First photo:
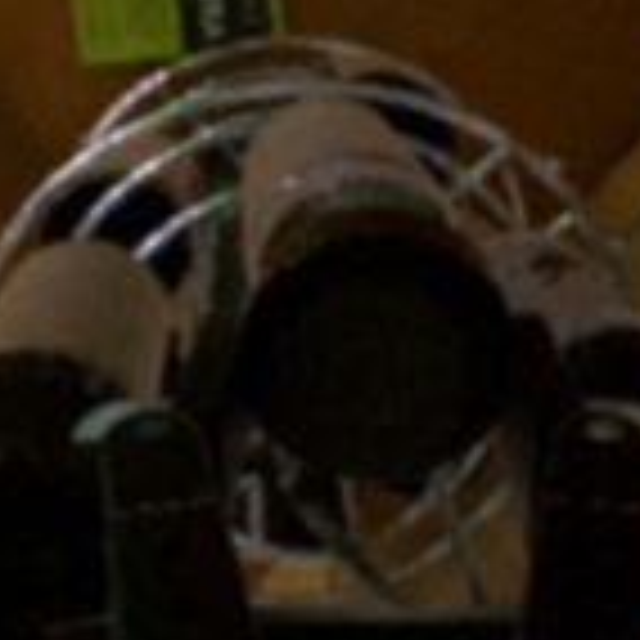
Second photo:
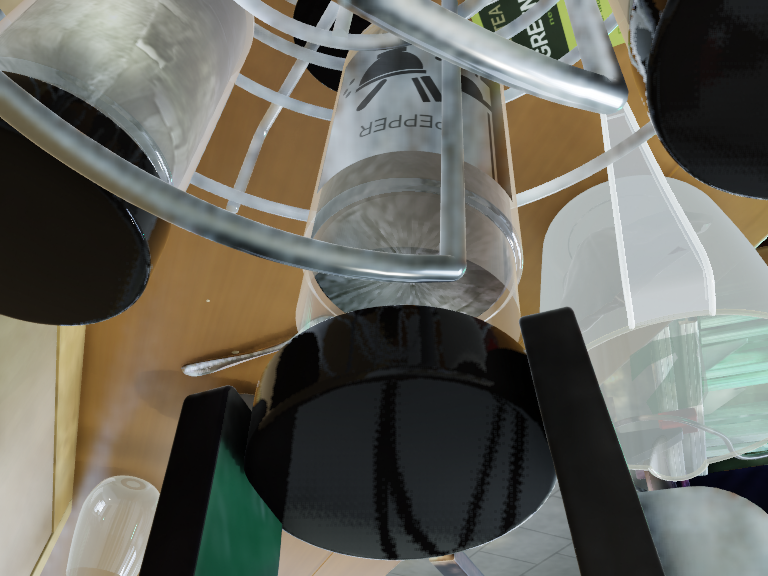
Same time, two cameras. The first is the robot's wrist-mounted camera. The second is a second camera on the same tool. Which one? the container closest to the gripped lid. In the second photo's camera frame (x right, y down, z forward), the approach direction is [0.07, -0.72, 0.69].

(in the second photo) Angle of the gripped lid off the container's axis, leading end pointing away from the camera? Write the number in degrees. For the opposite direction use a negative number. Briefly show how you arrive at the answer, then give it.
Leading end at (399, 412)
10 mm back along its center line: (402, 467)
If it were straight, that would be at (396, 471)
The difference has a component of 4.3 px nearer to the camera
At about 3.41 px/mm, that's 4.3 / 3.41 = 1.3 mm
Its back end leans asin(1.3 / 10) = 7° that way, so its leading end points further from the camera
Answer: 7
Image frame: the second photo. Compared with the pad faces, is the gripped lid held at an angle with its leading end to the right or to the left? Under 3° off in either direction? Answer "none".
none
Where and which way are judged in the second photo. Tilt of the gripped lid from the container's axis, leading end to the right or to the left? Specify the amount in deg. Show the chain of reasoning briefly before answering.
Leading end at (399, 412)
10 mm back along its center line: (402, 467)
If it were straight, that would be at (396, 471)
The difference has a component of 5.8 px to the right
At about 6.94 px/mm, that's 5.8 / 6.94 = 0.8 mm
Its back end leans asin(0.8 / 10) = 5° that way, so its leading end points to the left
Answer: Left, 5°
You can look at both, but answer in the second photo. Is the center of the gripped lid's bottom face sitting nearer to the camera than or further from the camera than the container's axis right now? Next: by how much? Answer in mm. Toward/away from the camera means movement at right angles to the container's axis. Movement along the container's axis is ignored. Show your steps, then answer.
The second photo: leading end at (399, 412), container at (410, 273)
The first photo: leading end at (377, 330), container at (356, 258)
Let g be the gap along the axis, d the offset away from the second photo's camera, and s the offset to the right in the second photo
s ≈ -0.5 mm
In the second photo it looks 21.8 mm out along the axis: 0.7 g + 0.71 d = 21.8
In the first photo it looks 12.4 mm out along the axis: 0.32 g - 0.75 d - 0.57 s = 12.4
Solving: g = 33.2 mm, d = -2.0 mm
Answer: Nearer, 2.0 mm
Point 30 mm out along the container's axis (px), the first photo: (376, 312)
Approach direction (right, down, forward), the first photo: [-0.16, -0.29, 0.94]
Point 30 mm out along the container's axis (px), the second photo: (403, 404)
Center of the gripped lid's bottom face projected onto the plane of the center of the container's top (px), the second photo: (408, 265)
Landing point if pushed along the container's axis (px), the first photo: (355, 268)
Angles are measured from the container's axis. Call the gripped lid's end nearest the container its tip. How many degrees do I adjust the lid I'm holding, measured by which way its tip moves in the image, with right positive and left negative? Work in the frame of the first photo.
-8°
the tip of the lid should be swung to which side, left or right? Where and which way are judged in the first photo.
left
